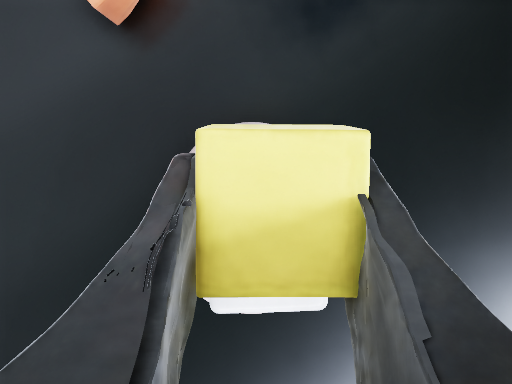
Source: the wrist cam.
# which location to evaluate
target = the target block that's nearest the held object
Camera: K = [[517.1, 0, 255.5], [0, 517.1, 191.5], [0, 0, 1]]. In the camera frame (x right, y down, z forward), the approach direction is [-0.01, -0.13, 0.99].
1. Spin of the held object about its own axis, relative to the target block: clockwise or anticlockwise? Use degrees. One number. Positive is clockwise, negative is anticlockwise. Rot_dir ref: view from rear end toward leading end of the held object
+3
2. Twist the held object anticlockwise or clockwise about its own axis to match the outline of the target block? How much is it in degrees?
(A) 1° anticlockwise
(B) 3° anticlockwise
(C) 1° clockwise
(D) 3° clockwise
B
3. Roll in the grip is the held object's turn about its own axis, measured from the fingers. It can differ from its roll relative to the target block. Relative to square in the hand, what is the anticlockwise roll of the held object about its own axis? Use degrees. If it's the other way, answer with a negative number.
+1
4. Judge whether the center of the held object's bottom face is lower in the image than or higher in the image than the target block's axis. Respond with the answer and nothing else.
Higher
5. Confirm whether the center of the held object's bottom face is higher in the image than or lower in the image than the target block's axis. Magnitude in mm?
19.3 mm higher
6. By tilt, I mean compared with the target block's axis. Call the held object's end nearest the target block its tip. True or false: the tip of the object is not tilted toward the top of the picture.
False
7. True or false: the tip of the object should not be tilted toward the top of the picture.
True
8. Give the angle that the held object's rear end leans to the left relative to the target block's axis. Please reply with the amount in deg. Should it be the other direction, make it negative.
+1
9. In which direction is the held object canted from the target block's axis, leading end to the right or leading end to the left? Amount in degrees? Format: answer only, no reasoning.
1° right
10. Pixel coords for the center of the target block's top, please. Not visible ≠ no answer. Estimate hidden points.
[267, 258]
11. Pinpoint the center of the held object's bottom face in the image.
[275, 190]
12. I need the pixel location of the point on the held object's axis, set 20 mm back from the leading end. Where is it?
[278, 204]
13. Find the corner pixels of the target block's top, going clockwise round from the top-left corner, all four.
[204, 204], [324, 199], [327, 310], [211, 316]
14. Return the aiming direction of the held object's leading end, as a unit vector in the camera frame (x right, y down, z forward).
[0.00, -0.16, 0.99]
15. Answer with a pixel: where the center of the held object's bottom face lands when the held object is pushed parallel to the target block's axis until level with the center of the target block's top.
[275, 189]
